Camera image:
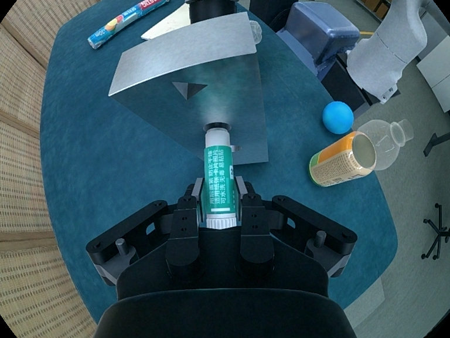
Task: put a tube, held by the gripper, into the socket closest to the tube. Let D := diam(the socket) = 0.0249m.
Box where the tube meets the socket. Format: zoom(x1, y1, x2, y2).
zoom(150, 80, 290, 220)
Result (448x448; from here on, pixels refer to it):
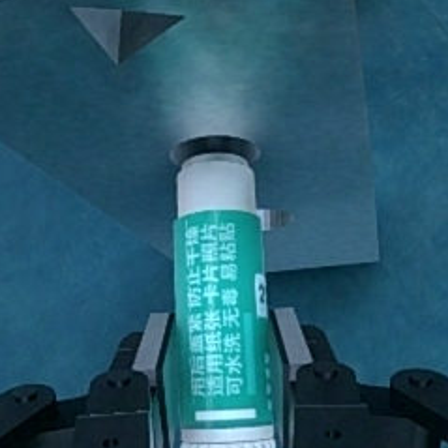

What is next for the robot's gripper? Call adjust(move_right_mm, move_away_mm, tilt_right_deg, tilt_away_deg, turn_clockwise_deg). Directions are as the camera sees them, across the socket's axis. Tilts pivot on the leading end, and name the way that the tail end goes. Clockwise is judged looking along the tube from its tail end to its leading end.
adjust(0.0, -4.0, 0, -1, 0)

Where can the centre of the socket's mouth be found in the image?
(214, 155)

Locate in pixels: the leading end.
(215, 166)

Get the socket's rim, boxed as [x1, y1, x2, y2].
[170, 135, 259, 172]

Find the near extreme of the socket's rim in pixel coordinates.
(214, 135)

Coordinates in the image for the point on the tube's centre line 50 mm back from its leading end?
(222, 344)

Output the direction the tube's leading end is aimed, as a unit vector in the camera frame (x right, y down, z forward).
[-0.05, -0.98, 0.19]

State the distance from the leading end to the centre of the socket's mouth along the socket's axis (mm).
1.5 mm

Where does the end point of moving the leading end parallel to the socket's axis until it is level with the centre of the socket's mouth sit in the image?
(214, 161)

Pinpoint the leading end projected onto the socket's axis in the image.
(214, 160)
